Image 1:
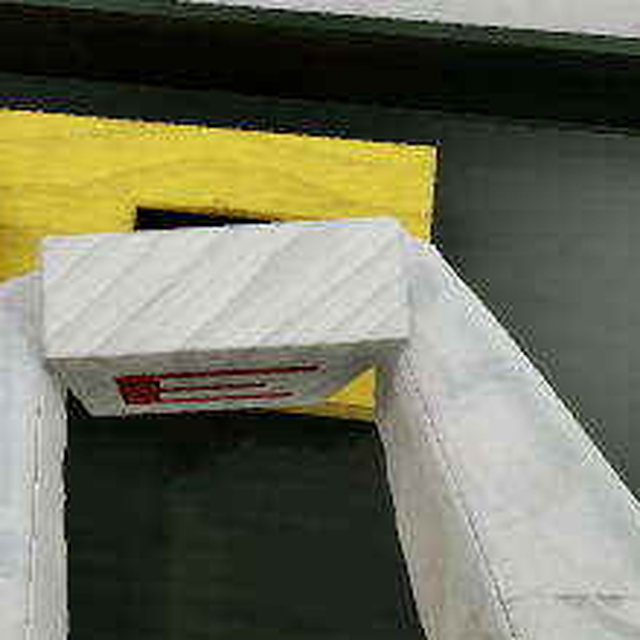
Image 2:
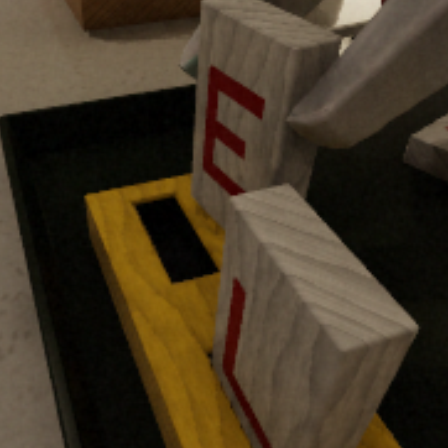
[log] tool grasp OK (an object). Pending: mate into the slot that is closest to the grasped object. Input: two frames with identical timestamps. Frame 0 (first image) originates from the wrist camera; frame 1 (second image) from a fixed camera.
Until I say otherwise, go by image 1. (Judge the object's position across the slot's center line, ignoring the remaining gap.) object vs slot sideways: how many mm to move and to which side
7.0 mm, right

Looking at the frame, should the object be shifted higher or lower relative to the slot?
Higher

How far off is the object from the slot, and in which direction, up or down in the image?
16.8 mm down

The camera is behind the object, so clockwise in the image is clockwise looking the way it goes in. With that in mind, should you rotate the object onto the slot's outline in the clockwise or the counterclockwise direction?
Rotate it in the clockwise direction.

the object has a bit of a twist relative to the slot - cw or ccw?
ccw
